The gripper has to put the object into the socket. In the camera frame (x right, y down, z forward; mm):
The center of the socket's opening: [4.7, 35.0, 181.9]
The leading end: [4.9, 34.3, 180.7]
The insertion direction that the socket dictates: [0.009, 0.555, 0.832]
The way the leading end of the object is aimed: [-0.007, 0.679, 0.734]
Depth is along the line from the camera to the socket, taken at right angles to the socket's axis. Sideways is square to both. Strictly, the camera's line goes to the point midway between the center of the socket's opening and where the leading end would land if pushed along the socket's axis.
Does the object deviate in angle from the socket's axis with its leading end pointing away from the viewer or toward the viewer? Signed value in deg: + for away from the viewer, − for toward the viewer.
-9
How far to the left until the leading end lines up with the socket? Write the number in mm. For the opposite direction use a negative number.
0.2
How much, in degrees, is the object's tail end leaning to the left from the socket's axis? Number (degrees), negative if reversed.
-1
